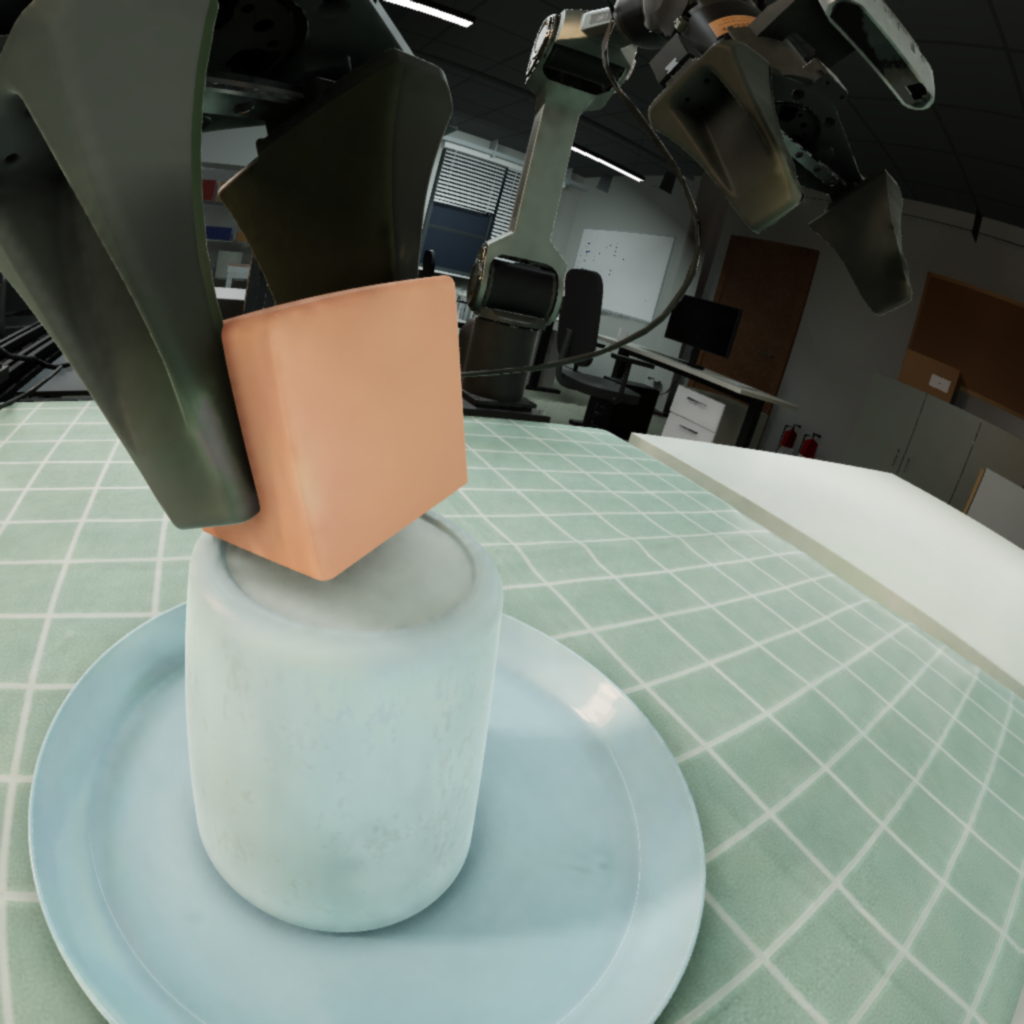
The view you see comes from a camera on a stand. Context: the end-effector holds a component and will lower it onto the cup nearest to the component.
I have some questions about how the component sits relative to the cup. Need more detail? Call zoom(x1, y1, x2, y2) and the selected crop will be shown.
zoom(90, 150, 690, 750)
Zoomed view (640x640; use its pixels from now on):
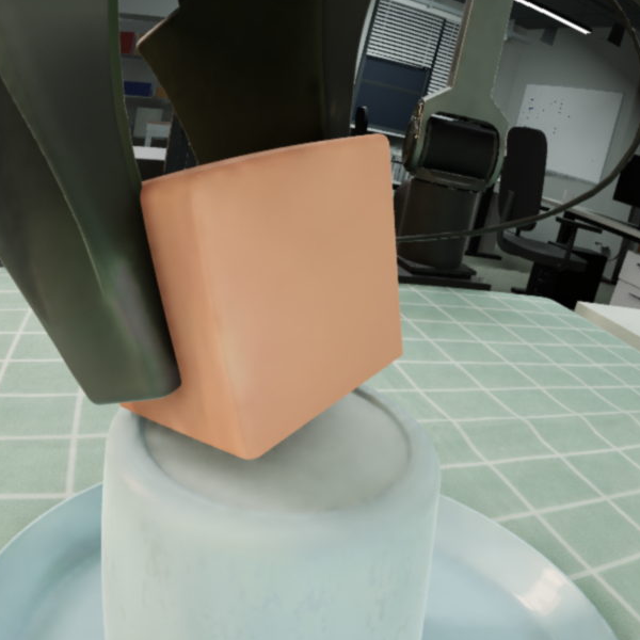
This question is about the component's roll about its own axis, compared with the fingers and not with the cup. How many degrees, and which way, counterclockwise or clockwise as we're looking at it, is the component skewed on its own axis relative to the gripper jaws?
5 degrees clockwise
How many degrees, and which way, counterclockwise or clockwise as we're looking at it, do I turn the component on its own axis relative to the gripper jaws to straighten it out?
5 degrees counterclockwise
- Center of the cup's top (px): (276, 429)
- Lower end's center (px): (259, 377)
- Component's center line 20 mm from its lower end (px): (235, 251)
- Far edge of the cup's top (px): (281, 360)
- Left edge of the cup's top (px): (113, 410)
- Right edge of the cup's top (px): (437, 444)
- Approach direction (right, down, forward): [-0.24, 0.89, 0.40]
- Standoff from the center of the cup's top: 0.91 cm
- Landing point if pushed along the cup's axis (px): (254, 427)
